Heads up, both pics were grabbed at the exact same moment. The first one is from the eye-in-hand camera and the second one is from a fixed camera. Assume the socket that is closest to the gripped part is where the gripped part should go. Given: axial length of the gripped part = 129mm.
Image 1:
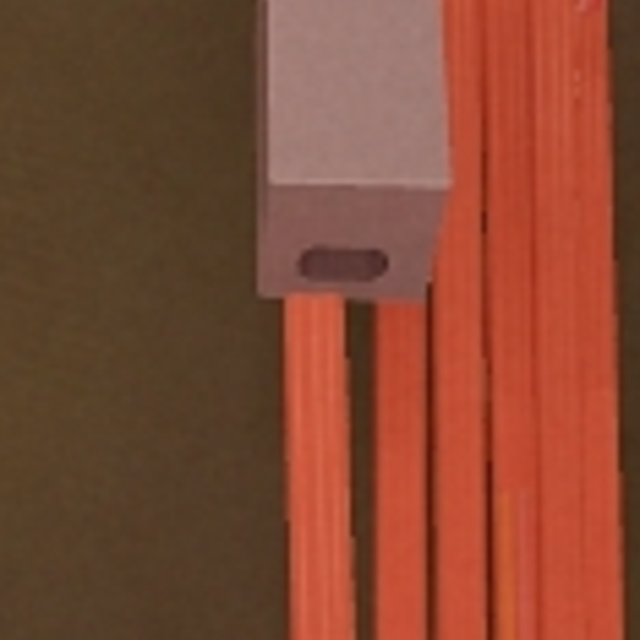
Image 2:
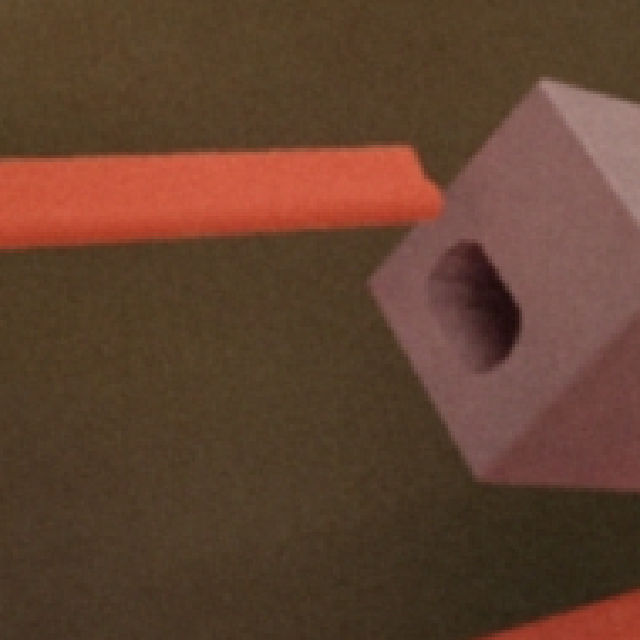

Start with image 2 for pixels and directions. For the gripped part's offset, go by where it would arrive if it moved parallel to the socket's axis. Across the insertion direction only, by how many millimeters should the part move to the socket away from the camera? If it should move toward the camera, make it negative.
+2 mm

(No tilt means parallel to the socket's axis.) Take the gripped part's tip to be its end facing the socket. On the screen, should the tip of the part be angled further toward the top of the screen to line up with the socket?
No

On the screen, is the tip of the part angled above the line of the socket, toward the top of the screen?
Yes

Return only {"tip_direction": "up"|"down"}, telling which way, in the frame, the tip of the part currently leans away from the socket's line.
{"tip_direction": "up"}

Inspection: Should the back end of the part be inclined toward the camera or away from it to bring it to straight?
The back end should be inclined 8° toward the camera.

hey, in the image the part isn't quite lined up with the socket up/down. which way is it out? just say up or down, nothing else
up

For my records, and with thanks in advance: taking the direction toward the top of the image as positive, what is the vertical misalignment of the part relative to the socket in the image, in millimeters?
+8 mm
